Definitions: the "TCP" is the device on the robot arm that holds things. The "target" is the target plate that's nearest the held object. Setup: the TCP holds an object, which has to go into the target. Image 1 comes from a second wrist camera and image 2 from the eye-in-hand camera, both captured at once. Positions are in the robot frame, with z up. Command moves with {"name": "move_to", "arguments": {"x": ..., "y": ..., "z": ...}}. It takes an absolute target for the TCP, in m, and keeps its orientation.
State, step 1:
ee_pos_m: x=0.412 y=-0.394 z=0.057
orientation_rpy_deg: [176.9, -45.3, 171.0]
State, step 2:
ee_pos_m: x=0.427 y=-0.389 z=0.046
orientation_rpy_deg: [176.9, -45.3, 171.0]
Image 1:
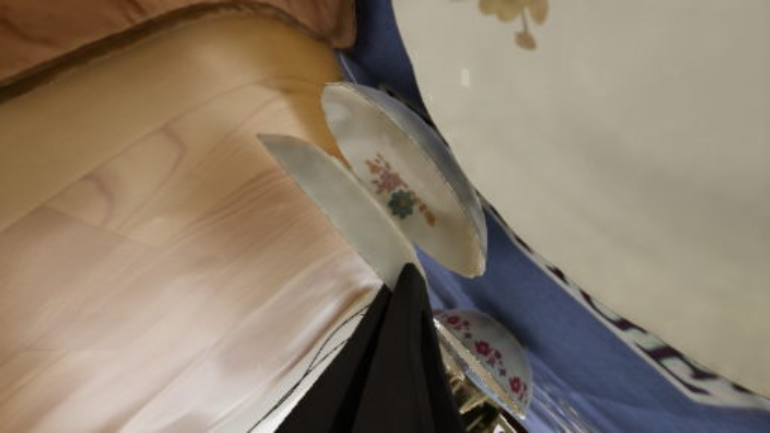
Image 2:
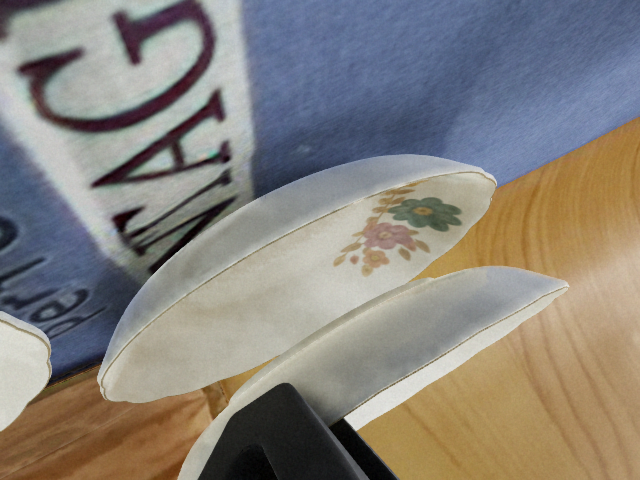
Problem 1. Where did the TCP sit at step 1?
x=0.412 y=-0.394 z=0.057
